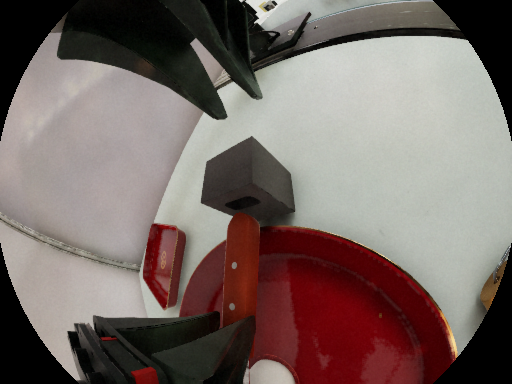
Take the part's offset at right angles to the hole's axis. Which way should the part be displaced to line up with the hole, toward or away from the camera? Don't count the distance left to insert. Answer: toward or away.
toward

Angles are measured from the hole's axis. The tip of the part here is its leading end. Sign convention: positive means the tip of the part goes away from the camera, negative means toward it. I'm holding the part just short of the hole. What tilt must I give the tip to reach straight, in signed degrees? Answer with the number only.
-4

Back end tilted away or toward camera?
toward

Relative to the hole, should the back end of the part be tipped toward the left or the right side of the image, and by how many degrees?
Toward the right side, 3 degrees

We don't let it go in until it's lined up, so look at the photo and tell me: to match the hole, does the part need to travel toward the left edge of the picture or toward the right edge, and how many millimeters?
Toward the left edge, 1.6 mm

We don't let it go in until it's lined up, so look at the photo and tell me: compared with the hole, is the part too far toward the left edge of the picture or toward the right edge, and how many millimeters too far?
Toward the right edge, 1.6 mm

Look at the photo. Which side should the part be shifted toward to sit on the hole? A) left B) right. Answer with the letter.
A
